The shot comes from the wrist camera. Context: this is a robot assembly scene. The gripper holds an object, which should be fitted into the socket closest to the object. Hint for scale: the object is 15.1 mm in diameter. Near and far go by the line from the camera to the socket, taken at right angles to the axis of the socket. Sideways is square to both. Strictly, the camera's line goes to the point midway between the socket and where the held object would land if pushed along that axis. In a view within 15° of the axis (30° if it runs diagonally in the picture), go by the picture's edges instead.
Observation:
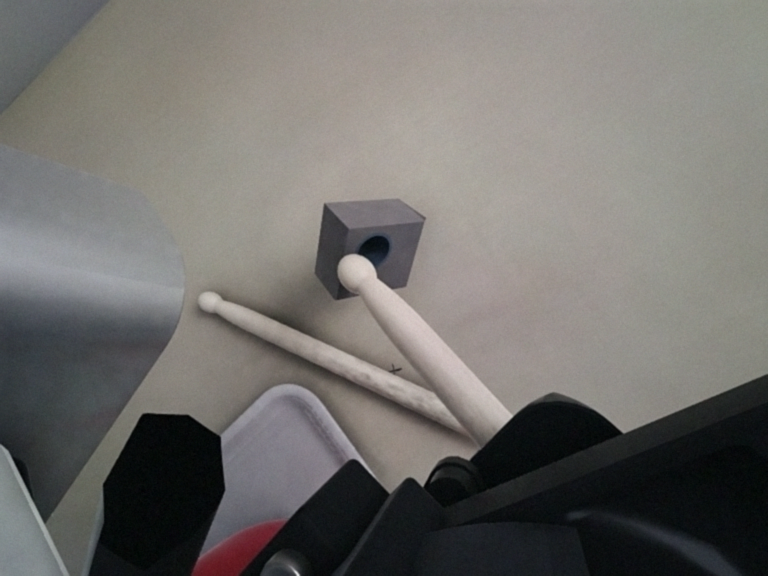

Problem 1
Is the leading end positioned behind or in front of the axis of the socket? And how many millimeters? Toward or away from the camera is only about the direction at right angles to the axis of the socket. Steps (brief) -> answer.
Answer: Leading end at (344, 260), socket at (373, 251)
Gap along the axis ≈ 2.9 mm
Pushed straight in, it lands at (341, 256)
Its miss has a component of 17.7 px toward the viewer
Scale that way ≈ 1.6 px/mm
Offset = 17.7 / 1.6 = 11.1 mm
So: 11.1 mm in front

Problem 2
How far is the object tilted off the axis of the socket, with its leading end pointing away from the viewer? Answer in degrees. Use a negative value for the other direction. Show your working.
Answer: Leading end at (344, 260)
50 mm back along its center line: (414, 339)
If it were straight, that would be at (408, 333)
The difference has a component of 9.3 px away from the viewer
At about 1.5 px/mm, that's 9.3 / 1.5 = 6.2 mm
Its tail end leans asin(6.2 / 50) = 7° that way, so its leading end points toward the viewer
So: -7

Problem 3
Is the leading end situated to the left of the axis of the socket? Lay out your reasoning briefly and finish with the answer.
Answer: Leading end at (344, 260), socket at (373, 251)
Gap along the axis ≈ 2.9 mm
Pushed straight in, it lands at (341, 256)
Its miss has a component of 26.7 px to the left
Scale that way ≈ 2.24 px/mm
Offset = 26.7 / 2.24 = 11.9 mm
So: Yes
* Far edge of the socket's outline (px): (381, 261)
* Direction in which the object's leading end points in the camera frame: [-0.57, -0.62, 0.54]
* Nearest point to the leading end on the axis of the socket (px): (376, 255)
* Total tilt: 7°
